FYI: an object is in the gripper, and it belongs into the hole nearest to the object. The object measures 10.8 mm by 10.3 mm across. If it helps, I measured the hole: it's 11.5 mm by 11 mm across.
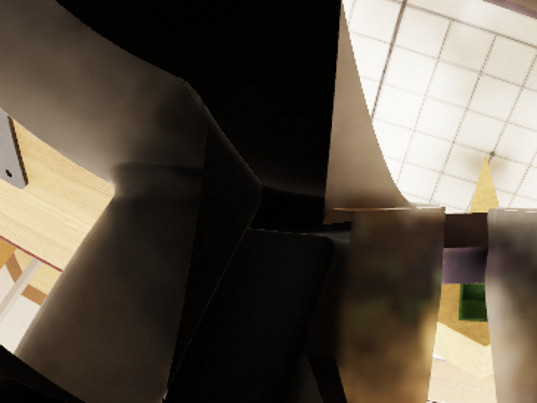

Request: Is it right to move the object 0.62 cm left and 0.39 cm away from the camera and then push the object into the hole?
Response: Not yet. That move goes the wrong way. Roll the object 7.3 degrees clockwise, as seen from its rear end. Shift the object 0.62 cm right and 0.39 cm away from the camera. Then slide it straight in.
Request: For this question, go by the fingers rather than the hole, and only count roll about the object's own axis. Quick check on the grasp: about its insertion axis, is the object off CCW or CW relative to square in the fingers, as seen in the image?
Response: CCW
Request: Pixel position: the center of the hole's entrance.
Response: [485, 301]
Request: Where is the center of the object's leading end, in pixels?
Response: [462, 266]
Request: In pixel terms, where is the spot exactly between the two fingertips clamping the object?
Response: [462, 224]
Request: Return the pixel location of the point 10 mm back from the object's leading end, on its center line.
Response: [465, 233]
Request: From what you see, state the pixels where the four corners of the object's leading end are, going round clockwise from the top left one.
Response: [436, 250], [483, 248], [489, 283], [438, 284]
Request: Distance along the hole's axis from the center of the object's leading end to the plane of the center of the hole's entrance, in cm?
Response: 1.70 cm
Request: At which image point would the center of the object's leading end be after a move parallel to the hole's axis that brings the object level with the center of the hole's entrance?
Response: [458, 311]
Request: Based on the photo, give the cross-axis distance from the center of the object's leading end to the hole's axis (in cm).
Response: 0.73 cm
